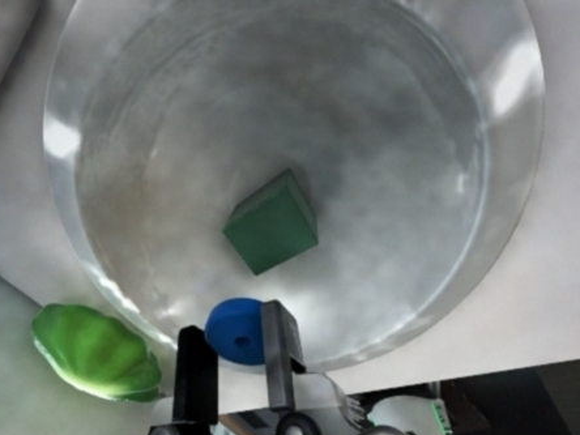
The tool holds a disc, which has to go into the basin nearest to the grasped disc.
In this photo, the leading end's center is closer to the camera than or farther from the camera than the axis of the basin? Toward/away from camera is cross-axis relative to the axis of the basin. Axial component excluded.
Farther

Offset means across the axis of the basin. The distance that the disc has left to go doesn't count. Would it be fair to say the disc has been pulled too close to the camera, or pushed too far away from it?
pushed

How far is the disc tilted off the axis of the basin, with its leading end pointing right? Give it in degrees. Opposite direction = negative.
1.1
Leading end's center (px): [247, 325]
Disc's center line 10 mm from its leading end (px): [244, 342]
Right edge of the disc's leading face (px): [286, 333]
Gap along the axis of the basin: 9.5 mm
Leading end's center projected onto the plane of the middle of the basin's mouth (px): [249, 311]
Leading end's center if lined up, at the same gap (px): [254, 273]
